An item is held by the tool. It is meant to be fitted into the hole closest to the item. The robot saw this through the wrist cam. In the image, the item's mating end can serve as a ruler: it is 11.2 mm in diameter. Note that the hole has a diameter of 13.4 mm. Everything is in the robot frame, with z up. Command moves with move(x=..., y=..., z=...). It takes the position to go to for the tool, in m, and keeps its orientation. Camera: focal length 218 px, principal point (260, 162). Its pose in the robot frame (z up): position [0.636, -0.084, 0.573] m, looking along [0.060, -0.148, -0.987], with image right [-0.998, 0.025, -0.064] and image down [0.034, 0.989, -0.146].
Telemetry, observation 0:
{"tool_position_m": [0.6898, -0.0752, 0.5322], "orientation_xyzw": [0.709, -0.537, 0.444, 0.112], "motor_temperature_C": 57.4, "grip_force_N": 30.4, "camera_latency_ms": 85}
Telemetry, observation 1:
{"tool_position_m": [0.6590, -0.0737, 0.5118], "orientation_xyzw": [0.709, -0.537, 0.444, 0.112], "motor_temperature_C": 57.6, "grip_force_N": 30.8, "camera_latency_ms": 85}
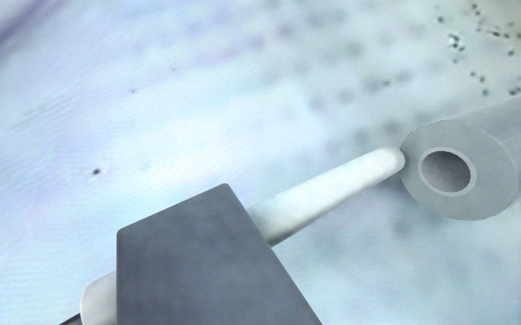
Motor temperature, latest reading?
57.6 C
